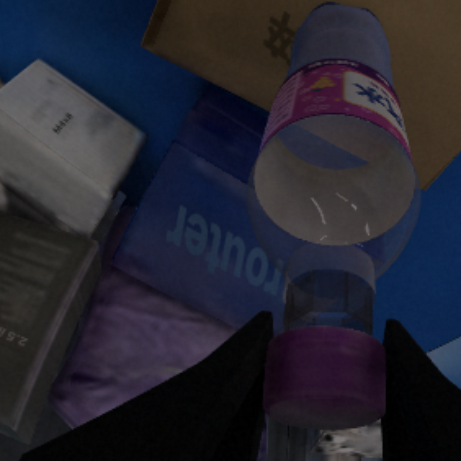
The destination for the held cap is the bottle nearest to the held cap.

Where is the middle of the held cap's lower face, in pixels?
(326, 353)
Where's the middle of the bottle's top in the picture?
(328, 334)
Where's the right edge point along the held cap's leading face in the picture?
(385, 354)
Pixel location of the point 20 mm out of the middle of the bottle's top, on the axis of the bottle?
(325, 402)
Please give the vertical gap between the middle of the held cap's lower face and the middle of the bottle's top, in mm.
6 mm
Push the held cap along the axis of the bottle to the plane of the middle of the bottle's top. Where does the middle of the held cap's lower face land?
(326, 333)
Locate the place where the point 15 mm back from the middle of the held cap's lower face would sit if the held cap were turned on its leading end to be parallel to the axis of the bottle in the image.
(324, 405)
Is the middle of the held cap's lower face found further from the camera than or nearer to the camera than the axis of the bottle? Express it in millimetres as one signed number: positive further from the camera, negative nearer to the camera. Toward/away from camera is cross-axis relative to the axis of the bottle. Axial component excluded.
0
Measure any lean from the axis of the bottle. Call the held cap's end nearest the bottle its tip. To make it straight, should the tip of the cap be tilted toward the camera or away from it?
The tip should be tilted 5.6° away from the camera.
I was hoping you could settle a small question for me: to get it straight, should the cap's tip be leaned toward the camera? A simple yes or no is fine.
No
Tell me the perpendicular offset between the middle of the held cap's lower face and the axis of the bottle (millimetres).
0 mm
